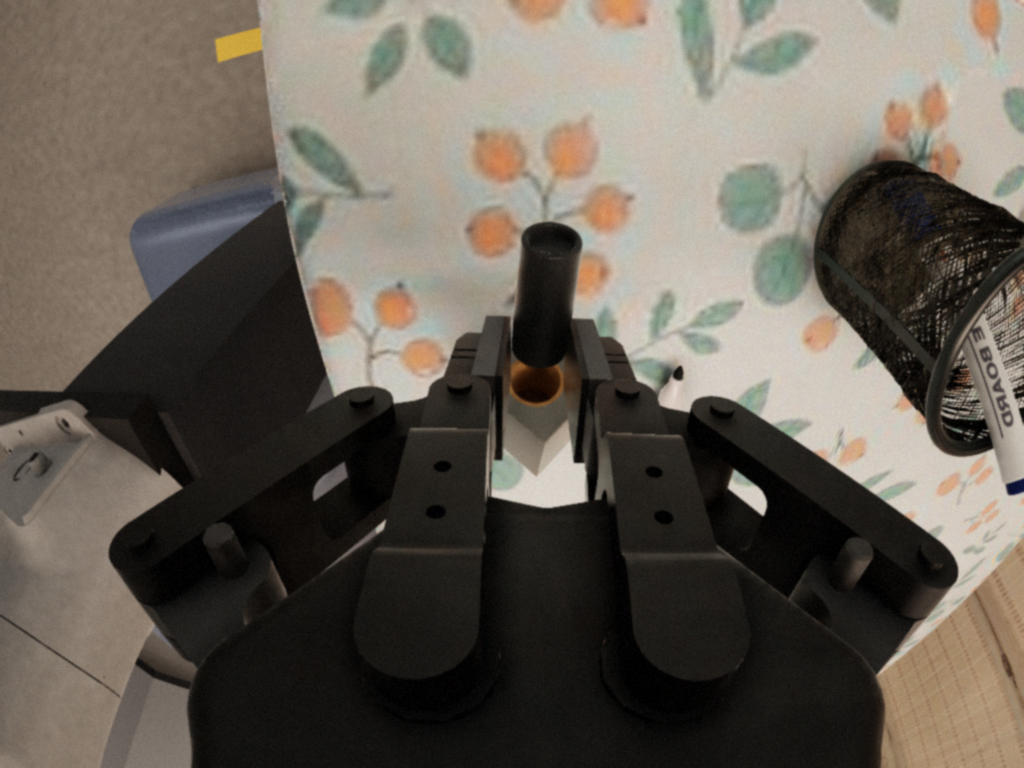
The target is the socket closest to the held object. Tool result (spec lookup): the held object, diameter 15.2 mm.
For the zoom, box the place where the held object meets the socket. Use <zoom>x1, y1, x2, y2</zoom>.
<zoom>410, 200, 720, 510</zoom>
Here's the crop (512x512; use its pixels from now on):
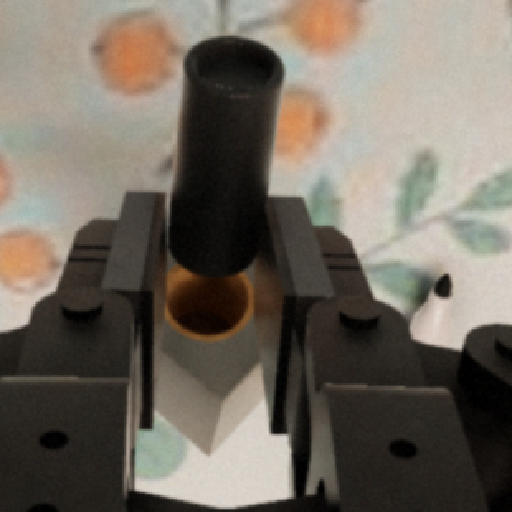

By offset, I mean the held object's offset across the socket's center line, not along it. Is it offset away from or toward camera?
Toward

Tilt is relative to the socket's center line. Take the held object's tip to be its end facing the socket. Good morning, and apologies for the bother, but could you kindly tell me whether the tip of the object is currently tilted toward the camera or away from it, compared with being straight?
Toward
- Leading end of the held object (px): [213, 243]
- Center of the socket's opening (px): [207, 297]
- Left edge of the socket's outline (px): [166, 291]
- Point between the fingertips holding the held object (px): [212, 264]
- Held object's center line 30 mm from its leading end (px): [230, 104]
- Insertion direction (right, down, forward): [-0.02, 0.45, 0.89]
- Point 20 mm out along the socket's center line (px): [214, 244]
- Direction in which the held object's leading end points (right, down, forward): [-0.04, 0.60, 0.80]
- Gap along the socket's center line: 23.4 mm
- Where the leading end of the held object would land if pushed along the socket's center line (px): [204, 306]
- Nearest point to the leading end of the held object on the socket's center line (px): [216, 233]
